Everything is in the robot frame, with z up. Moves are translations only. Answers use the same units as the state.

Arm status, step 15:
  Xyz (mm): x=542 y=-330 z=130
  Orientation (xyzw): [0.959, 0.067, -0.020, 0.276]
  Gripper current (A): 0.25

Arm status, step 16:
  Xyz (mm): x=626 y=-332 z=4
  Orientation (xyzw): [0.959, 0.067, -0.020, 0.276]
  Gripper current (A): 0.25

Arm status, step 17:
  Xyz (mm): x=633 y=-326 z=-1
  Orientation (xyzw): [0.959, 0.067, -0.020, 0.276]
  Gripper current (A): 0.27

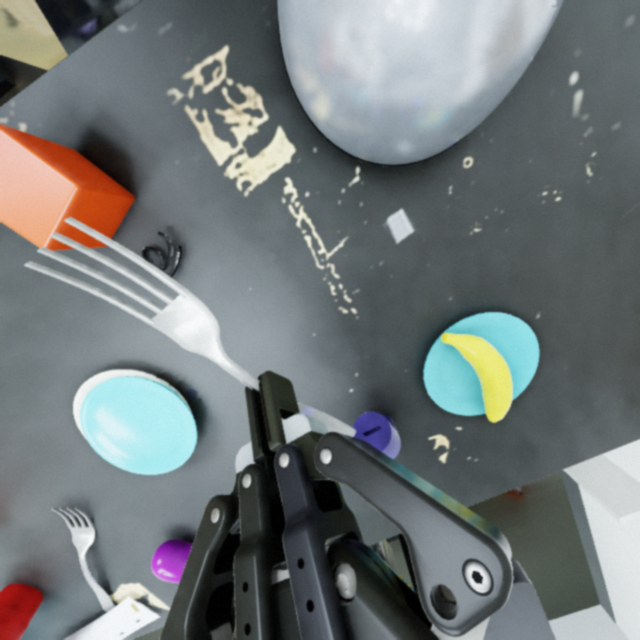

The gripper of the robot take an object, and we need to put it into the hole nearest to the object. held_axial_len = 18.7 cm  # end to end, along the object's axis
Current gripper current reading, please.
0.27 A
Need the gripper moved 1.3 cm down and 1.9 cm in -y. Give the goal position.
x=633 y=-345 z=-14
